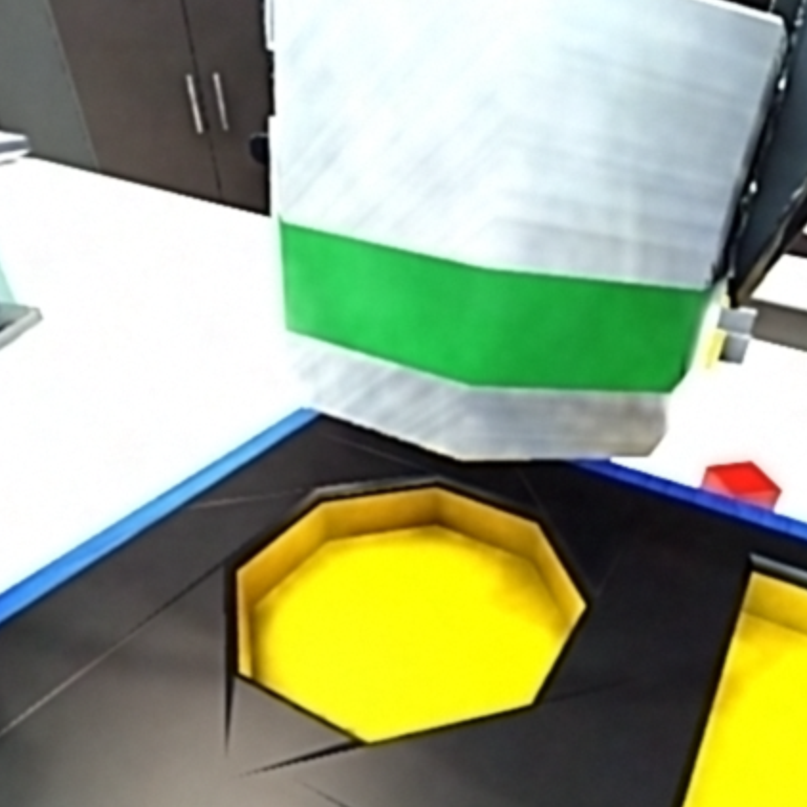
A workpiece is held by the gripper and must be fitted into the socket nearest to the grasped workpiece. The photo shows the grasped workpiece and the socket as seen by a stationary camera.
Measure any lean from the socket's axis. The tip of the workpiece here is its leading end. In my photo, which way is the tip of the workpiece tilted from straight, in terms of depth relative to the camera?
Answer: Toward the camera
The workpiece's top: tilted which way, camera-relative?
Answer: Away from the camera.
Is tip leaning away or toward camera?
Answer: toward
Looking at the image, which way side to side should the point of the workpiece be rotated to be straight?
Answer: Right
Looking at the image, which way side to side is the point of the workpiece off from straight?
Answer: Left
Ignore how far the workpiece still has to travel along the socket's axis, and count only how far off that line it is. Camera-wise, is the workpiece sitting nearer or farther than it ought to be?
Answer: farther
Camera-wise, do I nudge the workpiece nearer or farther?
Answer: nearer
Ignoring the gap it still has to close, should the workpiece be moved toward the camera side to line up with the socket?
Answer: Yes
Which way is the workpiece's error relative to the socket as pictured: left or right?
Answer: Right
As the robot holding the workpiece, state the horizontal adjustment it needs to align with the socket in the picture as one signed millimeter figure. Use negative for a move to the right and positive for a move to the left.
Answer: +8.1 mm
